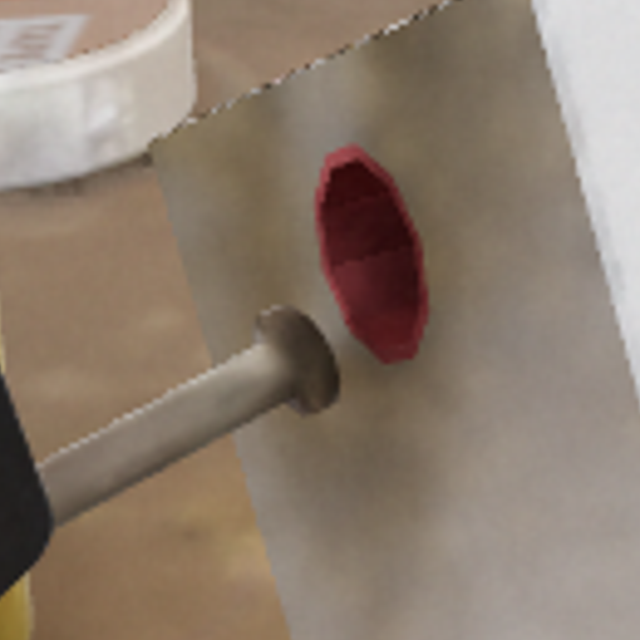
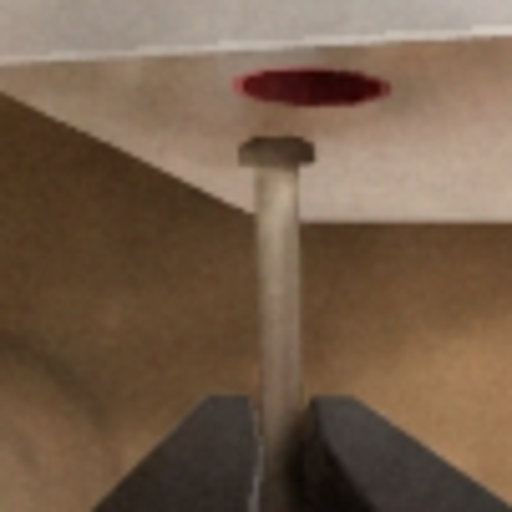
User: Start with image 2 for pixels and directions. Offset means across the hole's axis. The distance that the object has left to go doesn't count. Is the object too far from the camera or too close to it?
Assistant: Too far from the camera, by 6 mm.
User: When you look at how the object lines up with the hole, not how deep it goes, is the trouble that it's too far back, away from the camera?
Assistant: Yes
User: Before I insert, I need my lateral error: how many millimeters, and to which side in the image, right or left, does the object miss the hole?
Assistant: 3 mm, left
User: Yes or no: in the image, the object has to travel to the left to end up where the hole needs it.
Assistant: No
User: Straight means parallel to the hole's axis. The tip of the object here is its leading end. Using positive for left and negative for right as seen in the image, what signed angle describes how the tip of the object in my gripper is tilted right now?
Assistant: 3°
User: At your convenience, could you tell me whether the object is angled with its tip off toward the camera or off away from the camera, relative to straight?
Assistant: Toward
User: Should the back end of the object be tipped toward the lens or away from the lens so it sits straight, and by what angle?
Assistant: Toward the lens, 11°
